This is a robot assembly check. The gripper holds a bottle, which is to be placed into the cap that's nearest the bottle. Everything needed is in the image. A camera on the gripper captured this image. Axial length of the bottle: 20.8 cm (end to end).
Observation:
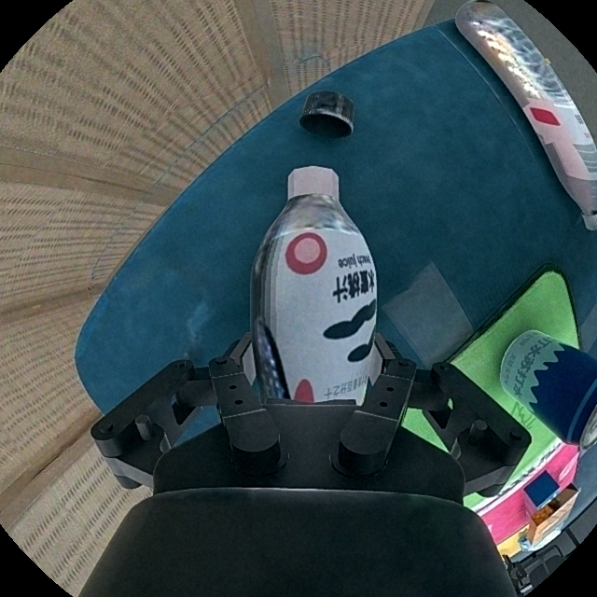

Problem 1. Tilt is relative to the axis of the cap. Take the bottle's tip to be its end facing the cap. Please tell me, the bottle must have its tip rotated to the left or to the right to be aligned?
To the right.
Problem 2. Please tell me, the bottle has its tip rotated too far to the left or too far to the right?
Too far to the left.
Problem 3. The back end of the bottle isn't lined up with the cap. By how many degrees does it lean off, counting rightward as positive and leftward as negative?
+11.6°
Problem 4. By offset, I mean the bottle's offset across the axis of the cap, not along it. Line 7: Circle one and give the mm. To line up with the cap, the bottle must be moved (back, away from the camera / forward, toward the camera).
Back, away from the camera, 7.7 mm
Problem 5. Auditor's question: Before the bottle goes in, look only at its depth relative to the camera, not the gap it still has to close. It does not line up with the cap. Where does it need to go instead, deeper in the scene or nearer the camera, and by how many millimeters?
Deeper in the scene, 7.7 mm
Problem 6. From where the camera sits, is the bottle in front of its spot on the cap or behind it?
in front
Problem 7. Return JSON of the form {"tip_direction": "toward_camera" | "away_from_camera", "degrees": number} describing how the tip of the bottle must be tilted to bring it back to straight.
{"tip_direction": "toward_camera", "degrees": 6.6}
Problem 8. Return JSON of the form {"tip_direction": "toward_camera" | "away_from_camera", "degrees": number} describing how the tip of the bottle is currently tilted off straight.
{"tip_direction": "away_from_camera", "degrees": 6.6}
